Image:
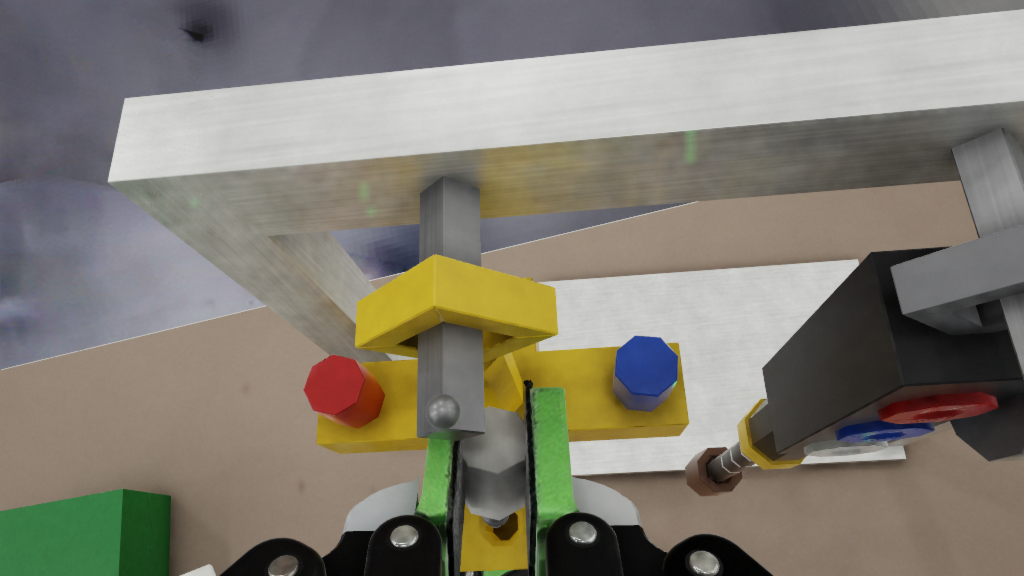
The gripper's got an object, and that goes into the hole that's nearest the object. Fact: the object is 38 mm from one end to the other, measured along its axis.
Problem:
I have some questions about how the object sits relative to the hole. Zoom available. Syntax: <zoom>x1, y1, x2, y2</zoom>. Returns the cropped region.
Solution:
<zoom>430, 436, 570, 576</zoom>
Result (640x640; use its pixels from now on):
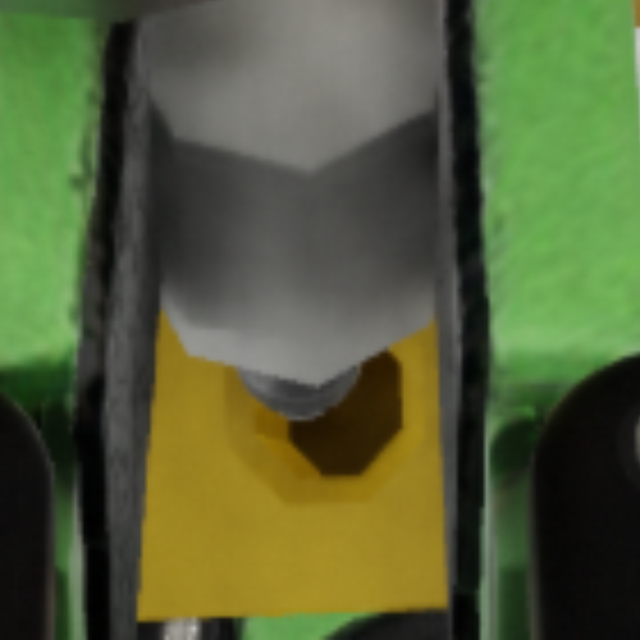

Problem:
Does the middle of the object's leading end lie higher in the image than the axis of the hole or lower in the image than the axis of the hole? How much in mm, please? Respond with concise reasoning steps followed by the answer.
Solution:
Leading end at (300,389), hole at (324,397)
Gap along the axis ≈ 15.5 mm
Pushed straight in, it lands at (332,401)
Its miss has a component of 4.7 px down in the image
Scale that way ≈ 17.63 px/mm
Offset = 4.7 / 17.63 = 0.3 mm
=> Lower, 0.3 mm

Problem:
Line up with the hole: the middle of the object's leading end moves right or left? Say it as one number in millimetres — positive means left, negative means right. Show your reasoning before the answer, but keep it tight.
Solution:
Leading end at (300,389), hole at (324,397)
Gap along the axis ≈ 15.5 mm
Pushed straight in, it lands at (332,401)
Its miss has a component of 7.5 px right
Scale that way ≈ 16.58 px/mm
Offset = 7.5 / 16.58 = 0.5 mm
=> 0.5

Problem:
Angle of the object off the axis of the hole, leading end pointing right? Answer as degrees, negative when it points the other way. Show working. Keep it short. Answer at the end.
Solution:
Leading end at (300,389)
30 mm back along its center line: (292,99)
If it were straight, that would be at (220,359)
The difference has a component of 61.0 px right
At about 20.87 px/mm, that's 61.0 / 20.87 = 2.9 mm
Its tail end leans asin(2.9 / 30) = 6° that way, so its leading end points left
=> -6

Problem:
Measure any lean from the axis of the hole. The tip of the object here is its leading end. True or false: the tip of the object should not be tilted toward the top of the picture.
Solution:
False

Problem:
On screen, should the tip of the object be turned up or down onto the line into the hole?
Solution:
up

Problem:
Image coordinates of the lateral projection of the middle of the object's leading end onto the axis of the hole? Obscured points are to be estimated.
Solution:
(292,384)
